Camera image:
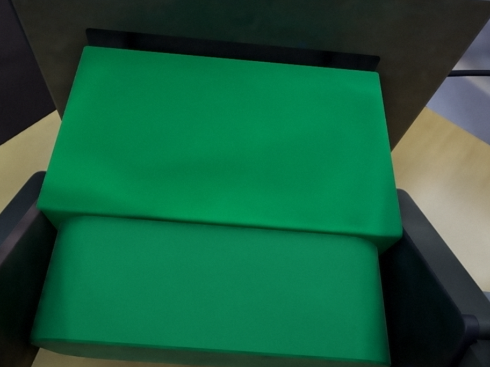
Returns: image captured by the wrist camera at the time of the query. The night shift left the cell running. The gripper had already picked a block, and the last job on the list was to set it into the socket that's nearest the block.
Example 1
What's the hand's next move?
Tilt the block's back end 3° nearer to the camera, pivoting on its leading end. Shift the block 1 mm further from the camera. Then guide it straight in.

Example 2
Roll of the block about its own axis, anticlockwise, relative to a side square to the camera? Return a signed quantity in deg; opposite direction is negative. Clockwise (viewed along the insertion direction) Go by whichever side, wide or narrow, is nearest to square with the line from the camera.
-1
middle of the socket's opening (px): [229, 97]
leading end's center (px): [228, 107]
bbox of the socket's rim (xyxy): [84, 27, 382, 147]
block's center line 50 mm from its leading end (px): [213, 314]
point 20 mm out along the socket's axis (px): [225, 161]
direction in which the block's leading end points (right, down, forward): [0.06, -0.89, 0.45]
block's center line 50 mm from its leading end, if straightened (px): [217, 311]
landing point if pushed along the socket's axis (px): [228, 94]
